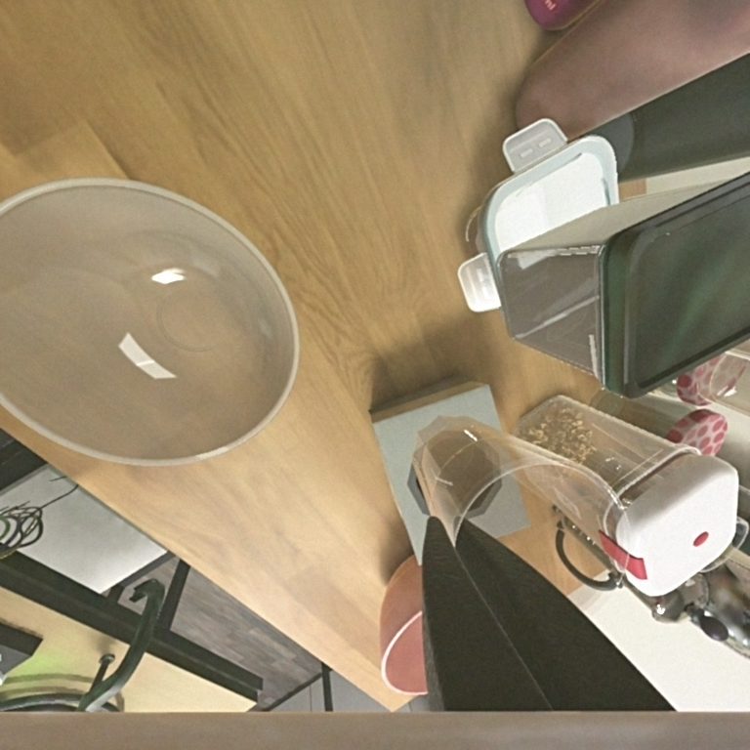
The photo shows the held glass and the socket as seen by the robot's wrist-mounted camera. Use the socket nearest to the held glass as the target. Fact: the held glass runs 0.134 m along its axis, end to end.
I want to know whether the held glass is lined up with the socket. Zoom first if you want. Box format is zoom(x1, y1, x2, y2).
zoom(320, 330, 610, 620)
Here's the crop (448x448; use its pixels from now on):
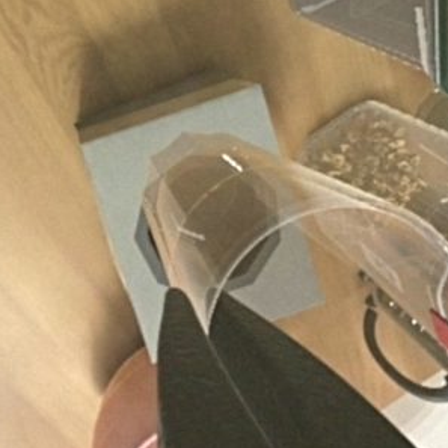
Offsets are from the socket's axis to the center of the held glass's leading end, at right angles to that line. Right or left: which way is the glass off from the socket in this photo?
It's off to the left.
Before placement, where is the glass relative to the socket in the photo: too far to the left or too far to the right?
It's too far to the left.
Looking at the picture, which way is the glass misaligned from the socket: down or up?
Up
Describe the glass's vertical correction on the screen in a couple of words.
Move it down
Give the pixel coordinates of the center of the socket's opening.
[208, 226]
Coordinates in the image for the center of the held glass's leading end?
[198, 186]
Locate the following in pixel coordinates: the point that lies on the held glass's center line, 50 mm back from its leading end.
[231, 221]
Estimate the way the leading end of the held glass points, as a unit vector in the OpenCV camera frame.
[-0.06, -0.07, 1.00]
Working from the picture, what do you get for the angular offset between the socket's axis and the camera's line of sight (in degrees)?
28.7°
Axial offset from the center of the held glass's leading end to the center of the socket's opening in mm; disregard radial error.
7.9 mm
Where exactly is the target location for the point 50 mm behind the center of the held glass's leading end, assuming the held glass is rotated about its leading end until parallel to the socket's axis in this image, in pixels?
[231, 220]
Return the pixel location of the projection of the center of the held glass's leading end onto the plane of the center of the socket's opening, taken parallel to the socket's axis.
[194, 182]
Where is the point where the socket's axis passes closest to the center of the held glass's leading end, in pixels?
[213, 232]
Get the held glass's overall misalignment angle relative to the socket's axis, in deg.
0.8°
